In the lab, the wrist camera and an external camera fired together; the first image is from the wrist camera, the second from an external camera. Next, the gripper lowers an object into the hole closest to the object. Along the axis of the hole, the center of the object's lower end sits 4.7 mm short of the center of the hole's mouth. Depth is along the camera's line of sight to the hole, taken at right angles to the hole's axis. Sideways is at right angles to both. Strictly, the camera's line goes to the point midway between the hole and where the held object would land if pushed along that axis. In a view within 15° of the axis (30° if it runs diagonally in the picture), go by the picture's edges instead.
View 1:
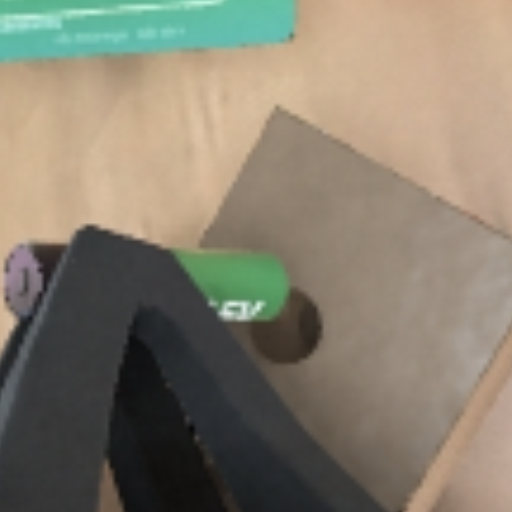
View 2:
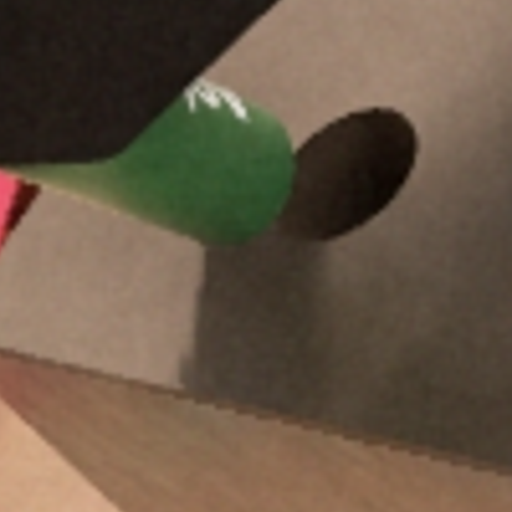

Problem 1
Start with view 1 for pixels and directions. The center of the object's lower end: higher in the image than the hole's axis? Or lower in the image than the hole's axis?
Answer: Higher
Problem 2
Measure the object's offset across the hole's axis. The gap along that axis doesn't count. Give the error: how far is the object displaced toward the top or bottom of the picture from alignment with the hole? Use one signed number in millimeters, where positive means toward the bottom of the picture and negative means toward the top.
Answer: -5.8 mm
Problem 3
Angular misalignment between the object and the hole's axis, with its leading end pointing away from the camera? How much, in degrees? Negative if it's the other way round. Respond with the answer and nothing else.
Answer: -28
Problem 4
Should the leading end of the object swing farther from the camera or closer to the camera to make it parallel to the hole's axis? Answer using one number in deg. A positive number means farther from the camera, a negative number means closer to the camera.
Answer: 28
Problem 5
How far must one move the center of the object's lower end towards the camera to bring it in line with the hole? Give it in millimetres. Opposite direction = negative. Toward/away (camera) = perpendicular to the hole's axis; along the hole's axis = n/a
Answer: 1.6
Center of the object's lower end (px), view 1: (265, 286)
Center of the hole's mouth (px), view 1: (284, 325)
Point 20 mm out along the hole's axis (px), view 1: (241, 326)
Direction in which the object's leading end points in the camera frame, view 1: [0.78, 0.09, 0.62]
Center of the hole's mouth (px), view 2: (343, 174)
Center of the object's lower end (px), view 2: (233, 175)
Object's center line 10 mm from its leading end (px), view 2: (154, 143)
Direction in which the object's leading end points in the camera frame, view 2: [0.38, 0.19, 0.90]
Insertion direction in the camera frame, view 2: [0.44, 0.60, 0.67]
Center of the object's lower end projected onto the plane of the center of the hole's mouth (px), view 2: (270, 216)
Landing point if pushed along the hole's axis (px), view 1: (275, 287)
